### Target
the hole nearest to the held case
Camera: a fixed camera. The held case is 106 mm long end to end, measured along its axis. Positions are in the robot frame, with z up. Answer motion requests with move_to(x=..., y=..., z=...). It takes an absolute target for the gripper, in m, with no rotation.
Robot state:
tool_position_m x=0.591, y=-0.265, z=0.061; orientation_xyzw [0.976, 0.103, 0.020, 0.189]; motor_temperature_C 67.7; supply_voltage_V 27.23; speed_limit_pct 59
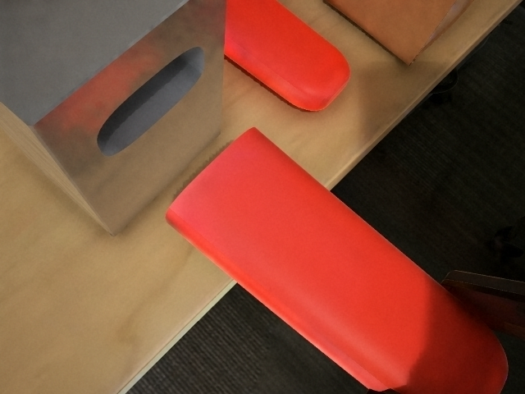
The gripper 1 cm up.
move_to(x=0.591, y=-0.265, z=0.071)
